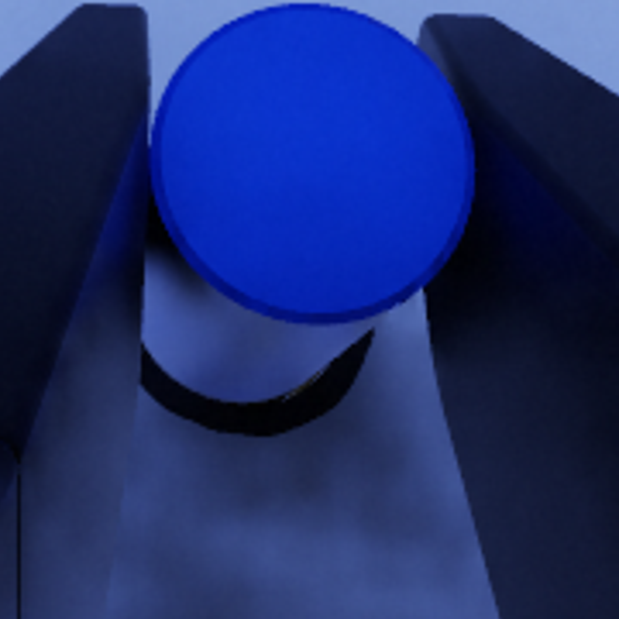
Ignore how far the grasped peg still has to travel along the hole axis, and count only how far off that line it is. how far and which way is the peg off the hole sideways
2.9 mm left

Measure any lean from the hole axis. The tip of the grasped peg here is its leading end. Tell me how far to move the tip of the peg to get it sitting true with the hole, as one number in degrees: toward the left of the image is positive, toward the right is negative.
9°

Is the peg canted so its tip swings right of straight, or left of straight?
Right

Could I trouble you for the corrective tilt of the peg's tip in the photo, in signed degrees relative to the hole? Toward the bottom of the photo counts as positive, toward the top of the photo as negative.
+3°

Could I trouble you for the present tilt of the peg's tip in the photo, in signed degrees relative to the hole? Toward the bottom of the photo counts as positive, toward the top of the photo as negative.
-3°

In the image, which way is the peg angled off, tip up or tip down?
Tip up

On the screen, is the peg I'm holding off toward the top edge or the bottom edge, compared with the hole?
bottom

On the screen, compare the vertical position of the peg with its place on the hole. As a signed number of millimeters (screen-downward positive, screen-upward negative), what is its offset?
+1.5 mm

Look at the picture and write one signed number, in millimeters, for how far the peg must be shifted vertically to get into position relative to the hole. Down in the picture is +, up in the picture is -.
-1.5 mm
